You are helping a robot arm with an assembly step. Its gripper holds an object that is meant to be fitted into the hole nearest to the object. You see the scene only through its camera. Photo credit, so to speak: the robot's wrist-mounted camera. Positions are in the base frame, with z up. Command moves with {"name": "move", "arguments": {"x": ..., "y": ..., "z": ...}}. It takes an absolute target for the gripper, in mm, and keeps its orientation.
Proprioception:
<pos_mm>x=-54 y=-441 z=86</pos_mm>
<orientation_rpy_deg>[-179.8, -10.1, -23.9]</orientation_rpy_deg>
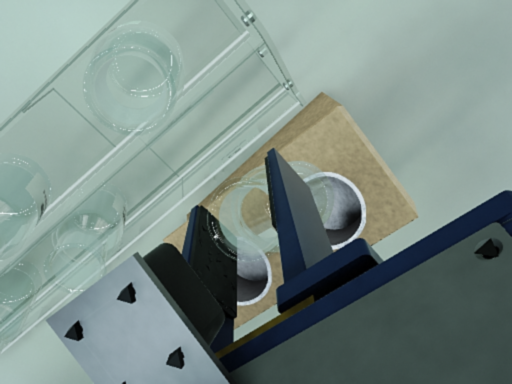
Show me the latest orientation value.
[-179.8, -10.1, -23.9]
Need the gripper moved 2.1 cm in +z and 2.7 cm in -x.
{"name": "move", "arguments": {"x": -81, "y": -441, "z": 107}}
